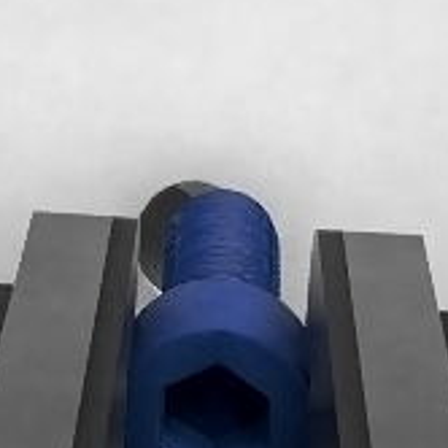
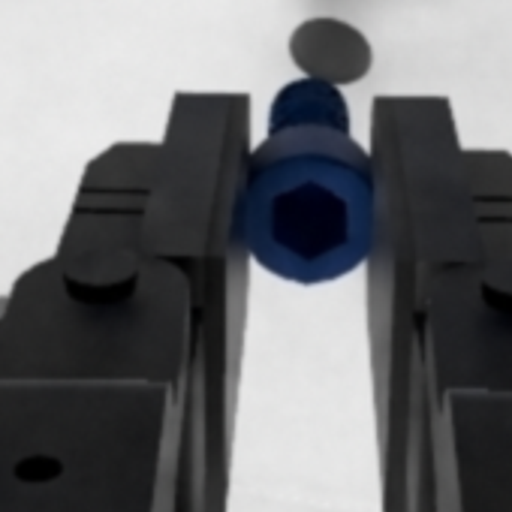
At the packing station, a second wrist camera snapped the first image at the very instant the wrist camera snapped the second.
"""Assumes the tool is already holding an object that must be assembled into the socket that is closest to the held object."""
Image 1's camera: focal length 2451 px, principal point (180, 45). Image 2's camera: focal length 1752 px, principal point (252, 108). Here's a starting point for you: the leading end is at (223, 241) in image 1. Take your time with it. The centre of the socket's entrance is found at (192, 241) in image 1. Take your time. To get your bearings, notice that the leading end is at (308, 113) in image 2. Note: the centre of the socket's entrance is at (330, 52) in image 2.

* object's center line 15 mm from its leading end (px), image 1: (219, 330)
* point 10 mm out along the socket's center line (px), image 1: (223, 246)
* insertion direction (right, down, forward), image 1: [-0.22, 0.04, 0.97]
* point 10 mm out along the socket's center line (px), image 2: (308, 112)
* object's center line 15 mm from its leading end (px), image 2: (309, 166)
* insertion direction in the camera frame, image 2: [0.26, -0.65, 0.71]
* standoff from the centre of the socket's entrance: 9.7 mm
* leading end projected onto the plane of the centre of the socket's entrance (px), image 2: (330, 54)
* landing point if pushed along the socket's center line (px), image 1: (193, 237)

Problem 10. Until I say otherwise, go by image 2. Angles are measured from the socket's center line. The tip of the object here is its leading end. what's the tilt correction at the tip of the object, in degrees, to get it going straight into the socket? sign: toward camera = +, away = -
+25.2°

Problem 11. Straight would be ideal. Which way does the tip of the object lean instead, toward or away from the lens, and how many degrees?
Away from the lens, 25.2°

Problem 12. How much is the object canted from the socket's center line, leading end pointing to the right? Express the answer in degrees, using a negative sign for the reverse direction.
-6.8

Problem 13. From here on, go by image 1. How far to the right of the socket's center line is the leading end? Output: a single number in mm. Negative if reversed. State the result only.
0.0
